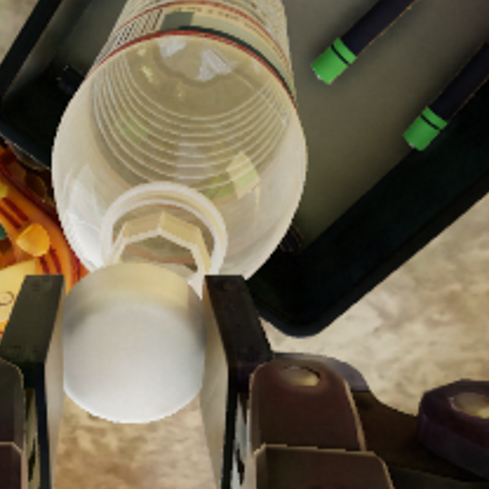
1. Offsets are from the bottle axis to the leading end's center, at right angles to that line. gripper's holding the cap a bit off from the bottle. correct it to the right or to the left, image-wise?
to the right
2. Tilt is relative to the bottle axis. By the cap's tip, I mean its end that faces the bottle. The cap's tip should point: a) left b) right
b
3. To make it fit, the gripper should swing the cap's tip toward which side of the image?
Right
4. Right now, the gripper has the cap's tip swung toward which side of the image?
Left
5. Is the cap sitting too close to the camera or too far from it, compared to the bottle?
Too close
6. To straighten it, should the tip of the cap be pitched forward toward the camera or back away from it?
The tip should be pitched forward toward the camera.
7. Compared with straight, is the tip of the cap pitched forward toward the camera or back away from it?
The tip is pitched back away from the camera.
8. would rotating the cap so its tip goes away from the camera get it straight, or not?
no
